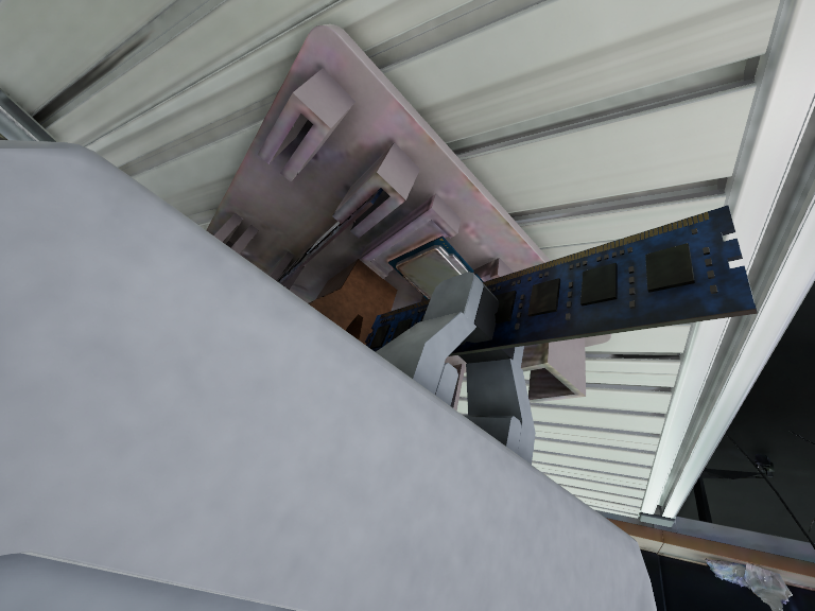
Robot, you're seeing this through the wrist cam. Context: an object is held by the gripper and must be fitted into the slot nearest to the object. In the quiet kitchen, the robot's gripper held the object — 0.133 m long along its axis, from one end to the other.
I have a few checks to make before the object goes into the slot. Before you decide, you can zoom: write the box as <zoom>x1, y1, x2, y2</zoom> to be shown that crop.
<zoom>250, 160, 570, 480</zoom>
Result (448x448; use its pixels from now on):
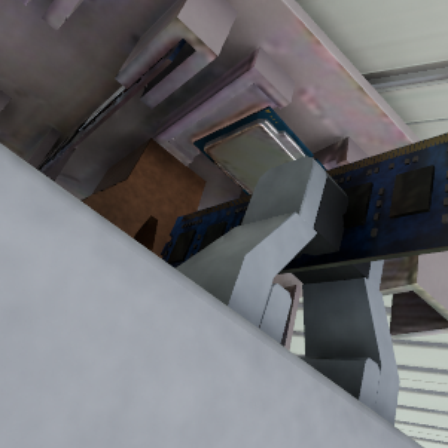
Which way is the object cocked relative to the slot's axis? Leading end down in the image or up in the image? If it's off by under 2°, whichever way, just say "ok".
up
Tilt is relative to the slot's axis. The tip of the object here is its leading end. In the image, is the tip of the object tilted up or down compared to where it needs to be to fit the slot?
up
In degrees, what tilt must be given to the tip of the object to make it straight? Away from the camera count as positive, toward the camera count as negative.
-2°
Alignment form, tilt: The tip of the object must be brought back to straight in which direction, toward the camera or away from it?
The tip must be brought back 2° toward the camera.
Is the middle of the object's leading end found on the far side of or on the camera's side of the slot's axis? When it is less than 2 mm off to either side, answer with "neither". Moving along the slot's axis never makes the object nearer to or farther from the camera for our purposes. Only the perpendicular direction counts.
camera's side
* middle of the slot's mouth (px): x=138, y=254
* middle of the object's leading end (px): x=162, y=253
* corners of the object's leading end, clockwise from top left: x=177, y=217, x=180, y=219, x=147, y=292, x=144, y=290
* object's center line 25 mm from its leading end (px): x=210, y=242
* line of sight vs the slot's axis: 35°
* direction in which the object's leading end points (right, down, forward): [-0.66, 0.21, 0.72]
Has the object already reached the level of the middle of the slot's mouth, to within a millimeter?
no
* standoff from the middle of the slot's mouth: 19.5 mm
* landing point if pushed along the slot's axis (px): x=133, y=265
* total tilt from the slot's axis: 6°
